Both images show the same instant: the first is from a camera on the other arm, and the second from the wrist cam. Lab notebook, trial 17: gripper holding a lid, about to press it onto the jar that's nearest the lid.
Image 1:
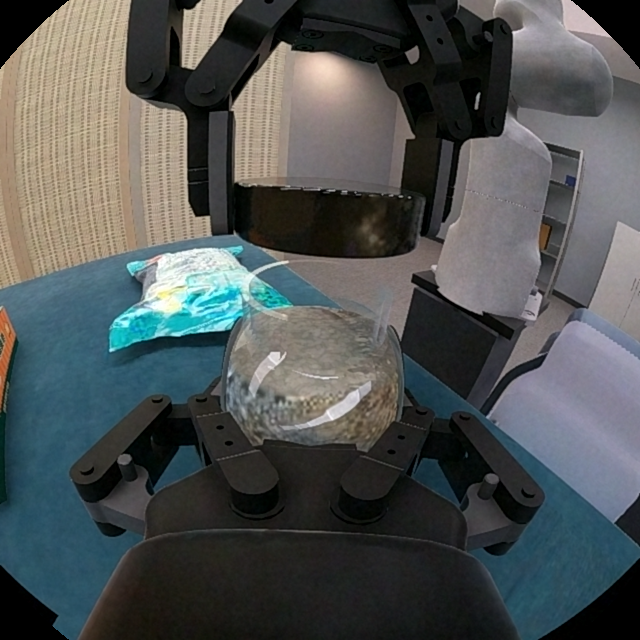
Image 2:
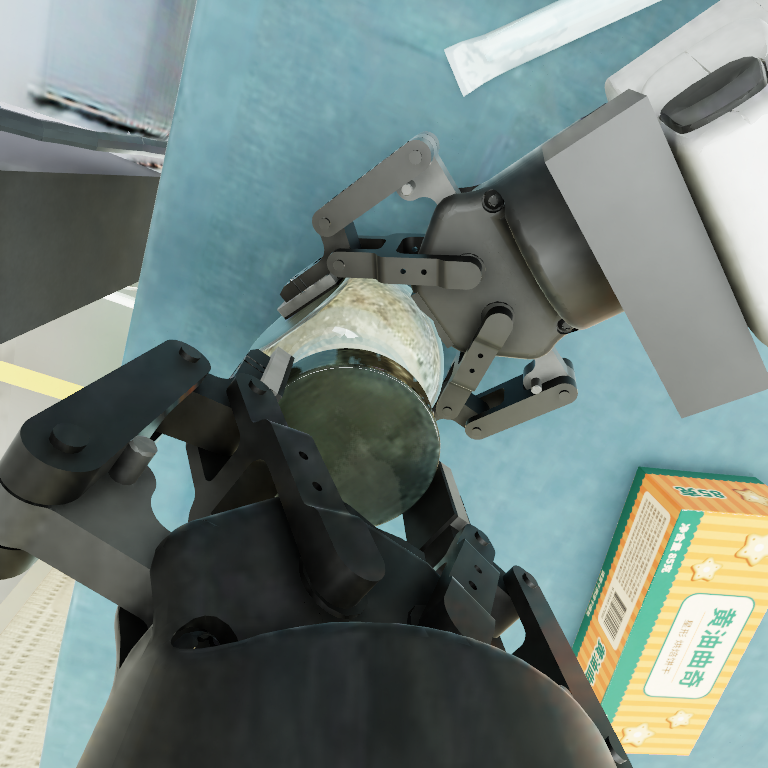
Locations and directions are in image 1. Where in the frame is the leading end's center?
[327, 229]
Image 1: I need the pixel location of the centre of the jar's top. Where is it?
[317, 284]
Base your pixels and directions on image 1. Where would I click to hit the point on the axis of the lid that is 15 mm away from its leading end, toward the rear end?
[330, 188]
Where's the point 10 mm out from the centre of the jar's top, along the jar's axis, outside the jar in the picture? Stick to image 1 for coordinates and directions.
[319, 260]
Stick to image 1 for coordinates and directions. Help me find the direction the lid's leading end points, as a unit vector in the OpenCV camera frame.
[-0.06, 0.85, 0.52]
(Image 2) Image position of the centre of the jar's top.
[346, 412]
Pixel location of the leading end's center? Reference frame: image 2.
[346, 431]
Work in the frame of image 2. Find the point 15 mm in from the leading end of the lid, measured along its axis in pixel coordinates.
[346, 450]
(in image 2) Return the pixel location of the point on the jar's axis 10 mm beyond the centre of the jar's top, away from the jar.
[346, 422]
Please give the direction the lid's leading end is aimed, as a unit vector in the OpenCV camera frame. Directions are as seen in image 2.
[-0.06, -0.37, 0.93]
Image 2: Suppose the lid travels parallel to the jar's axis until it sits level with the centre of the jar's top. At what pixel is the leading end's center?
[347, 406]
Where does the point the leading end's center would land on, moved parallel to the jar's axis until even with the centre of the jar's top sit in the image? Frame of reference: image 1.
[322, 286]
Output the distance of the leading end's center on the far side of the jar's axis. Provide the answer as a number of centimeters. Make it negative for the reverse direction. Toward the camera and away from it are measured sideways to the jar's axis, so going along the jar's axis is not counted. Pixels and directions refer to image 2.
-0.3
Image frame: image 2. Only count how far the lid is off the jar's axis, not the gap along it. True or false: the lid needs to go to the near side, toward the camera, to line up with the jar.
False
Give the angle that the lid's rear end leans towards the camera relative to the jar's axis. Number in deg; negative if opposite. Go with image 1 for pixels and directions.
0
